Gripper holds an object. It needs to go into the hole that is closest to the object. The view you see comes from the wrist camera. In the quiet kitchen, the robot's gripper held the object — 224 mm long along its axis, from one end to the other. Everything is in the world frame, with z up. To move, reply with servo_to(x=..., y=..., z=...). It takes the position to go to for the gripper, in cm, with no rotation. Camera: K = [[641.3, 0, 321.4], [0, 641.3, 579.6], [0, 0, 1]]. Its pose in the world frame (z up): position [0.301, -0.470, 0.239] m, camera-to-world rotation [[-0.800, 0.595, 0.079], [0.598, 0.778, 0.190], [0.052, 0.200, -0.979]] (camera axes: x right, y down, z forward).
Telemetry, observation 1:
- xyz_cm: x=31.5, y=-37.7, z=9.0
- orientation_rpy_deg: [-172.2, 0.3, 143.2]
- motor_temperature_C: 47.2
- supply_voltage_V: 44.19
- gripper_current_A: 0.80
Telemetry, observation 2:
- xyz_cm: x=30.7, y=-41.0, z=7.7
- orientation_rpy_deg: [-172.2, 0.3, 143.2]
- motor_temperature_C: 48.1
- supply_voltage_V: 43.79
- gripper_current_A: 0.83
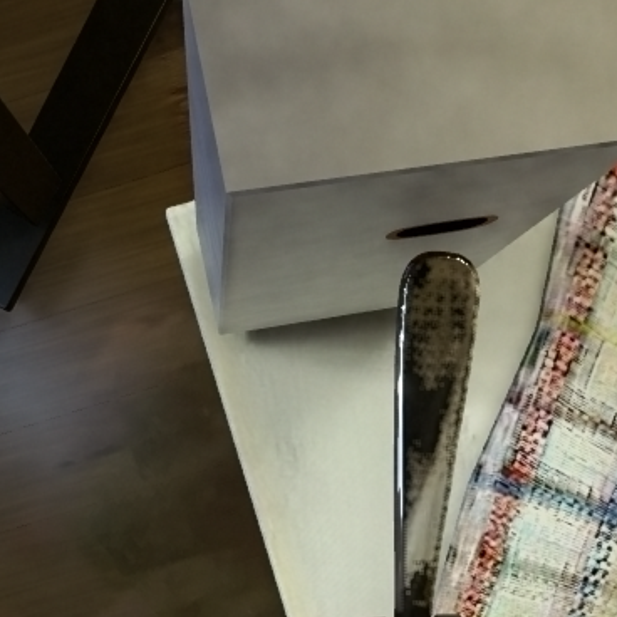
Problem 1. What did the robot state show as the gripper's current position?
x=30.7, y=-41.0, z=7.7
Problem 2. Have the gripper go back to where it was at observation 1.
servo_to(x=31.5, y=-37.7, z=9.0)
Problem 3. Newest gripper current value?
0.83 A
